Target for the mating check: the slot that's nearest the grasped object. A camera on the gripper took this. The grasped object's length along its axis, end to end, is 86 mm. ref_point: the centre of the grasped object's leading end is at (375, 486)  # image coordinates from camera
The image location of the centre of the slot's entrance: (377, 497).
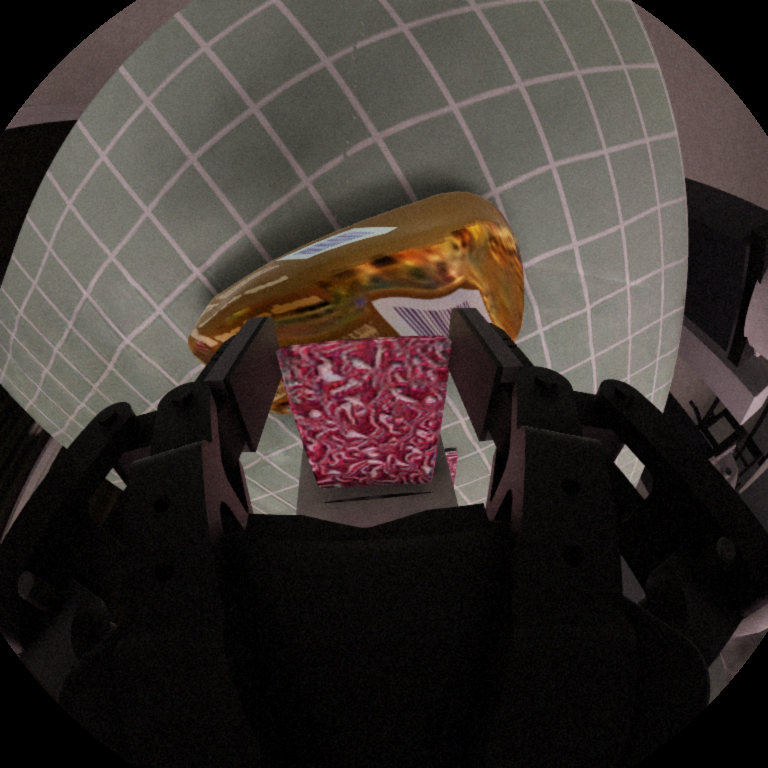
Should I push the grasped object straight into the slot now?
No. Swing the grasped object's tail end 3° to the left, pivoting on its leading end. Then guide it straight in.
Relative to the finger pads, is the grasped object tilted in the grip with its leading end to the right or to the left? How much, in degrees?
1° right
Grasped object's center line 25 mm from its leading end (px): (372, 458)
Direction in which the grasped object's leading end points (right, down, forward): [0.03, 0.75, 0.66]
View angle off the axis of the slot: 29°
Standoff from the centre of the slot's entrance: 11.3 mm
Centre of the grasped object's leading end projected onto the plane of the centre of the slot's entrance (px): (377, 497)
